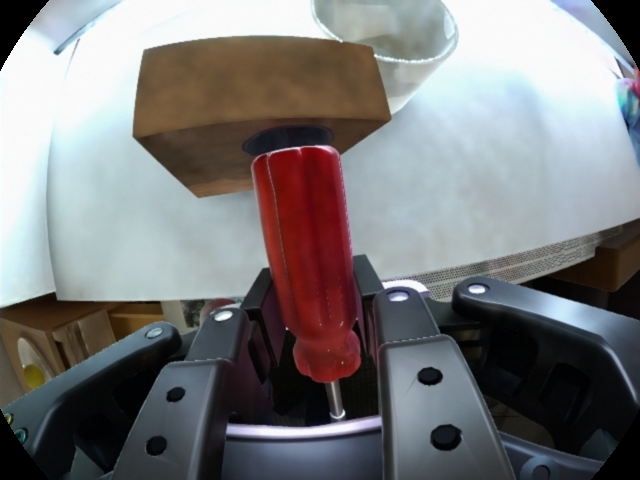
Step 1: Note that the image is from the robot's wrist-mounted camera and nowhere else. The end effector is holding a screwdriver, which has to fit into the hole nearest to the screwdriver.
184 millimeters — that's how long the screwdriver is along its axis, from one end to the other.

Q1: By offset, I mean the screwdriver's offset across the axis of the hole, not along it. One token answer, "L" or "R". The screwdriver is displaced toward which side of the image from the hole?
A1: R
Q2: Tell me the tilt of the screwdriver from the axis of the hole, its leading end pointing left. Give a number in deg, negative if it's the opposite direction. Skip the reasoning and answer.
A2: 1
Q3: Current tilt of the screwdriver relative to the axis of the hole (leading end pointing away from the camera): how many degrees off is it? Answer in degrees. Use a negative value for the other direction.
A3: -11
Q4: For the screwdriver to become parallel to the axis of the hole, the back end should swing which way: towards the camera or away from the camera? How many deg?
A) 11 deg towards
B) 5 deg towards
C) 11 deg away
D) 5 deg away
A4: A
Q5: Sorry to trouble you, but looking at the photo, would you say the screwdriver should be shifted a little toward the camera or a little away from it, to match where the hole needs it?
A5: away
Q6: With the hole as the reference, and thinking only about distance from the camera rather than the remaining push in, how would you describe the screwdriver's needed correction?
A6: Further from the camera
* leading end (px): (293, 150)
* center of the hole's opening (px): (288, 143)
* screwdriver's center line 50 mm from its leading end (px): (315, 289)
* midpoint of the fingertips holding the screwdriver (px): (316, 285)
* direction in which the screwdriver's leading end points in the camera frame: [-0.14, -0.96, -0.26]
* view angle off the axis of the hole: 71 deg
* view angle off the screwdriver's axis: 84 deg
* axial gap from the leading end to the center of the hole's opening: 7.6 mm
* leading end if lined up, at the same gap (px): (290, 161)
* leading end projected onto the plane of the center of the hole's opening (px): (291, 129)
